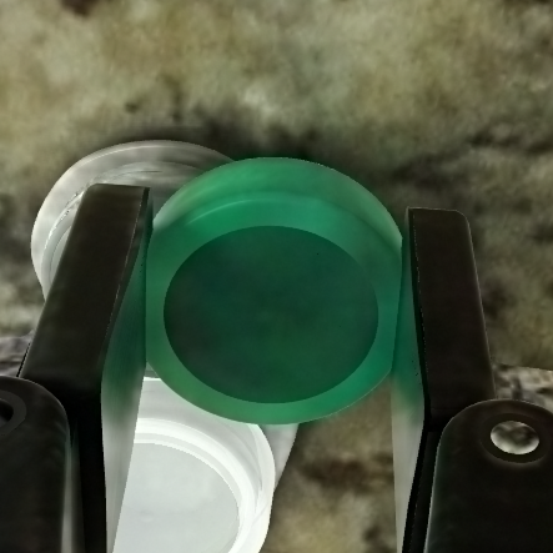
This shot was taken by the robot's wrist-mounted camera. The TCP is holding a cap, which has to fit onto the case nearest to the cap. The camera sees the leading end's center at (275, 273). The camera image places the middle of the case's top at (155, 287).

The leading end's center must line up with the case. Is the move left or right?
Left

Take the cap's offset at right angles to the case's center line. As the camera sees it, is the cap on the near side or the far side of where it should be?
the near side

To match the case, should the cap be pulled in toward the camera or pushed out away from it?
Pushed out

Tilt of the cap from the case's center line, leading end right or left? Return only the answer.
Left

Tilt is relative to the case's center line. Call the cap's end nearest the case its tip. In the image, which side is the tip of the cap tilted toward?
Left
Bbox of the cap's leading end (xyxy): [140, 155, 408, 380]
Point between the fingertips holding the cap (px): (275, 262)
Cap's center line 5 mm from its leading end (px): (273, 297)
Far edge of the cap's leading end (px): (246, 378)
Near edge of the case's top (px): (177, 191)
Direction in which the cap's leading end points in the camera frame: [-0.07, -0.44, 0.89]
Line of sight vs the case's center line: 35 degrees
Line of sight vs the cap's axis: 33 degrees
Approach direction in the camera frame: [-0.02, -0.44, 0.90]
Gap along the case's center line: 1.7 mm
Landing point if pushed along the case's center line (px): (277, 265)
